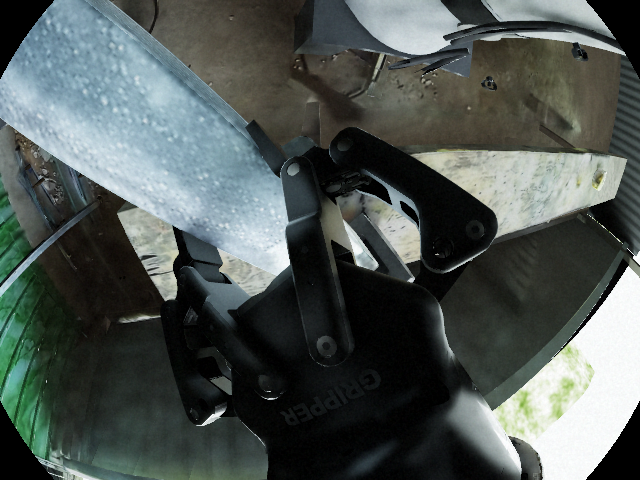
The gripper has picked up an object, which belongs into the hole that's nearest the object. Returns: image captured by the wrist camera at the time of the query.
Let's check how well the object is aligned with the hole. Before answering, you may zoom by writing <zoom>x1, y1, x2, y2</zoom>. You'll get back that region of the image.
<zoom>150, 110, 460, 420</zoom>
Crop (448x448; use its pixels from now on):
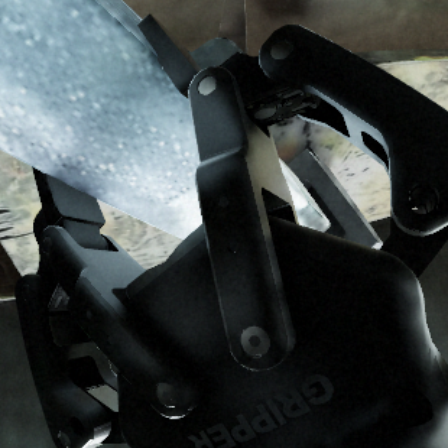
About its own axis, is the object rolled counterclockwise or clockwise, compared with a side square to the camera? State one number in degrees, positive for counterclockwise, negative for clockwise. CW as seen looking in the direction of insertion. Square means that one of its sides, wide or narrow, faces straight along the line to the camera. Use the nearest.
-18.9
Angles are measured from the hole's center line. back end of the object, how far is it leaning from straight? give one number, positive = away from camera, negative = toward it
+3.8°
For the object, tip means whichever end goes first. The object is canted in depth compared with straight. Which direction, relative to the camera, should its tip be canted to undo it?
Away from the camera
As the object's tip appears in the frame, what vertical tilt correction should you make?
Tip tilted up
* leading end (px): (279,222)
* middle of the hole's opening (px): (296,228)
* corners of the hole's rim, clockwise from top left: (251,224), (306,178), (347,233), (285,280)
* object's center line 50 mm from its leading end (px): (240,193)
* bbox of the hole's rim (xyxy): [251, 178, 347, 280]
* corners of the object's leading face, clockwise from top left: (234,219), (293,172), (332,225), (264,275)
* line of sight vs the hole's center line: 24.1°
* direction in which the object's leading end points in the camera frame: [0.50, 0.39, 0.77]
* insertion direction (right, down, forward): [0.51, 0.25, 0.83]
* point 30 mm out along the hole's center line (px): (278,222)
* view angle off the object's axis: 31.6°
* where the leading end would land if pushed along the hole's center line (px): (295,228)
